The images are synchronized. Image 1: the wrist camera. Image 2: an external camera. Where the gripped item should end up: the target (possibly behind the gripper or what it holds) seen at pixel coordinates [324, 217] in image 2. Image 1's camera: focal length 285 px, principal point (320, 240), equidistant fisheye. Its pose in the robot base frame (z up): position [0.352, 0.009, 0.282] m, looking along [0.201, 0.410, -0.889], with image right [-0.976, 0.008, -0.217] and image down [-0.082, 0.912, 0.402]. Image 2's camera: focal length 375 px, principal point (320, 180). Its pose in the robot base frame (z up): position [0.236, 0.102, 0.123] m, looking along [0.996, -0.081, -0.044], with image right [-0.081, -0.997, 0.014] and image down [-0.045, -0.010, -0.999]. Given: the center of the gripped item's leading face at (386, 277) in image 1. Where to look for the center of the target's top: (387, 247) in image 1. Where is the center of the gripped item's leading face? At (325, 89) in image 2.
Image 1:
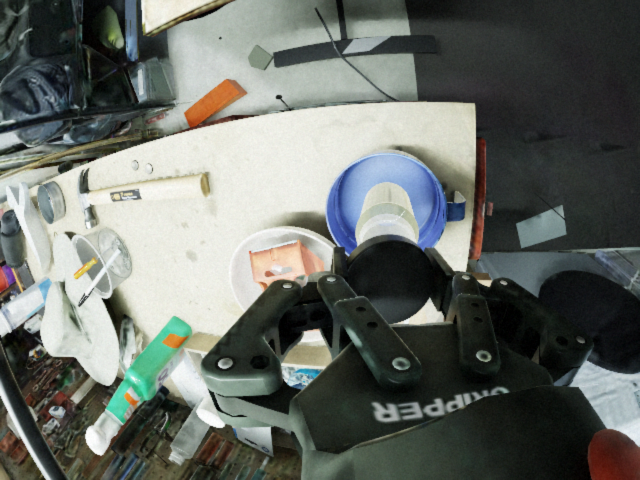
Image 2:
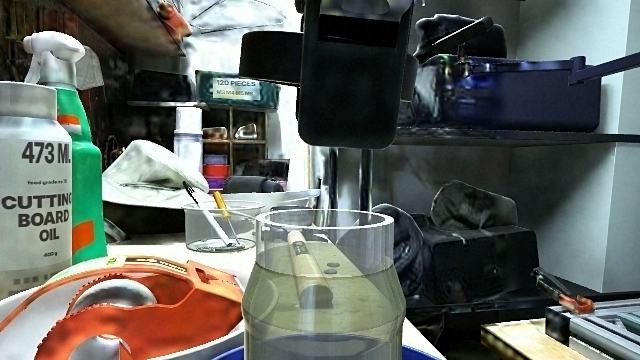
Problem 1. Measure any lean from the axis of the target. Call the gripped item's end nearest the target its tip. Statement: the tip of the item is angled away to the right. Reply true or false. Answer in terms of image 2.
false
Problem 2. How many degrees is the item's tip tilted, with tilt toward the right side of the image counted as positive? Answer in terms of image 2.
-7°
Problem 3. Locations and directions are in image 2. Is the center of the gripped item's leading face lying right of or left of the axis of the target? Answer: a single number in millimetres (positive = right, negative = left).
-0.4
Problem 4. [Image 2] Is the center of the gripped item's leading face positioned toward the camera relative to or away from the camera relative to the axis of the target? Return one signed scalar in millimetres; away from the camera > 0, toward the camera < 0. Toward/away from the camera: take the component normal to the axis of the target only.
-0.1
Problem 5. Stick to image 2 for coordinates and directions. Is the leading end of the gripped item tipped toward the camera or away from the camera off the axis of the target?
Away
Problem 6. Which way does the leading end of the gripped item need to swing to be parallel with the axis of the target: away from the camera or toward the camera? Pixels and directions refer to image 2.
Toward
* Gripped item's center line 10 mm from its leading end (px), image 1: (389, 285)
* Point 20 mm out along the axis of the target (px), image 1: (386, 261)
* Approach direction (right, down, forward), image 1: [0.22, -0.40, 0.89]
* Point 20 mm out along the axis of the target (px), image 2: (325, 149)
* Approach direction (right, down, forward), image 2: [-0.01, 1.00, 0.04]
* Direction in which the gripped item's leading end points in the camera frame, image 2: [-0.14, 0.97, 0.21]
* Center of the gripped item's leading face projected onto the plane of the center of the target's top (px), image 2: (323, 217)
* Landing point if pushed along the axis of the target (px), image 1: (387, 248)
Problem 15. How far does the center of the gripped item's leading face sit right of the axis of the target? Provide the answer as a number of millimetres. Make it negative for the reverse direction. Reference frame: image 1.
0.0
